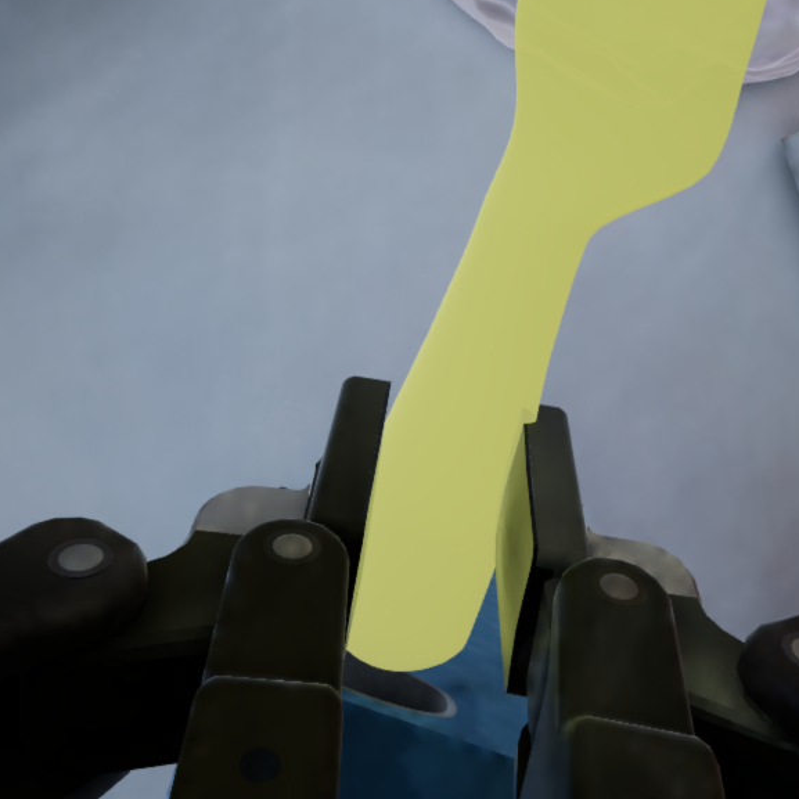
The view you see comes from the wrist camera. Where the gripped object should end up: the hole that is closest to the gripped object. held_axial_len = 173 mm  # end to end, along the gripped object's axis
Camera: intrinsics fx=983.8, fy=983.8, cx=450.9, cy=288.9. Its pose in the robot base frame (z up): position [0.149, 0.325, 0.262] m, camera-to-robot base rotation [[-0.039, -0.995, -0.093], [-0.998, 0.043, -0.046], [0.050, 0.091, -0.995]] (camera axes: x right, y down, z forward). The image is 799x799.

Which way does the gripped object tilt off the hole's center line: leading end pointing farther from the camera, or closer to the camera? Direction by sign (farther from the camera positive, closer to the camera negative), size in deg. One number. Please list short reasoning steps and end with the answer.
If it were straight, the gripped object would be seen about 66° from end-on
It's seen about 37° from end-on
Its back end leans 66 - 37 = 29° closer to the camera, so its leading end points farther from the camera
Answer: 29
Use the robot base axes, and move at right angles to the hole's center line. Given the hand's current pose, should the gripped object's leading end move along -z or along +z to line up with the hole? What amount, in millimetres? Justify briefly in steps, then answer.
Move right ≈ -1.9 mm, along [-0.41, -0.90, 0.16]
Move farther from the camera ≈ -1.8 mm, along [-0.07, -0.14, -0.99]
z: -1.9 × 0.16 + -1.8 × -0.99 = 1.5 mm
Answer: +z, 1.5 mm
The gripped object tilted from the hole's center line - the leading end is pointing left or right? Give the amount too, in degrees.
right, 2°
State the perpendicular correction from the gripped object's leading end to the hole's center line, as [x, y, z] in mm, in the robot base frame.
[0.9, 2.0, 1.5]
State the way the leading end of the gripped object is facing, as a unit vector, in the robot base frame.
[-0.85, 0.27, -0.46]
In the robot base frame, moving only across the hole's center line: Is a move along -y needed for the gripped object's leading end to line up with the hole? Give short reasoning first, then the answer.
Move right ≈ -1.9 mm, along [-0.41, -0.90, 0.16]
Move farther from the camera ≈ -1.8 mm, along [-0.07, -0.14, -0.99]
y: -1.9 × -0.9 + -1.8 × -0.14 = 2.0 mm
Answer: no
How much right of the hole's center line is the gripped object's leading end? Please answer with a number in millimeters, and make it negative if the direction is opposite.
1.9
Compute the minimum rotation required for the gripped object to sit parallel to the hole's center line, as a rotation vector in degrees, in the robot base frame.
[11, 25, -6]
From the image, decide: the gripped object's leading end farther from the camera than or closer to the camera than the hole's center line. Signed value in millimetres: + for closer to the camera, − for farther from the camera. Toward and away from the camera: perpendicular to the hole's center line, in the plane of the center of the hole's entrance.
-1.8
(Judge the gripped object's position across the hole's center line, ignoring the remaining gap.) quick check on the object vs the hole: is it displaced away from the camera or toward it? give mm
away from the camera, 1.8 mm
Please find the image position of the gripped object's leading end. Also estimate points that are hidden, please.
x=384, y=663
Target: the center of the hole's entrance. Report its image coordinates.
x=367, y=675
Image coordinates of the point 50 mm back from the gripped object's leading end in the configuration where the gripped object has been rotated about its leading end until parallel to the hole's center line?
x=498, y=390
